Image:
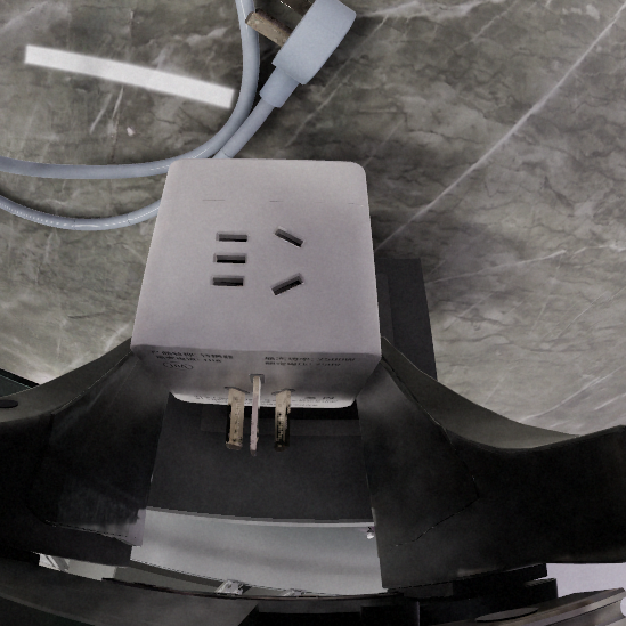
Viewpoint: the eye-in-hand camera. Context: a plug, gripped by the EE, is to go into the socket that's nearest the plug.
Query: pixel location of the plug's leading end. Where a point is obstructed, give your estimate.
(267, 329)
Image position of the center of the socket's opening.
(302, 347)
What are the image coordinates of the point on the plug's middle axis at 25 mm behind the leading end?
(264, 300)
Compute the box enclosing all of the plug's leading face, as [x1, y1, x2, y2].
[184, 259, 344, 408]
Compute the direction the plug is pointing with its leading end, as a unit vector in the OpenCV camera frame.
[-0.01, 0.52, 0.85]
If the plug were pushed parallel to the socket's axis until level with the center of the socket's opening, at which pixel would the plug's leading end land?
(270, 348)
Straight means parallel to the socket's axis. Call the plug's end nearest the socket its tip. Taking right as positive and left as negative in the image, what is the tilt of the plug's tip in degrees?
-2°
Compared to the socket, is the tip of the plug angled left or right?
Left.
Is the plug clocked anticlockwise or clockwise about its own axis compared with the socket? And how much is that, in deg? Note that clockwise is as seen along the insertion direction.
0°
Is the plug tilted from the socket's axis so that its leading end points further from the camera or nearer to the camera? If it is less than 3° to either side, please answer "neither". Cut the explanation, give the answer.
further
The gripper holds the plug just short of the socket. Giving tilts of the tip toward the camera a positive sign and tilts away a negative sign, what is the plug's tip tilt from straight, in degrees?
-6°
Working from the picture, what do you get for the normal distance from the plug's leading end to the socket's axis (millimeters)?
13
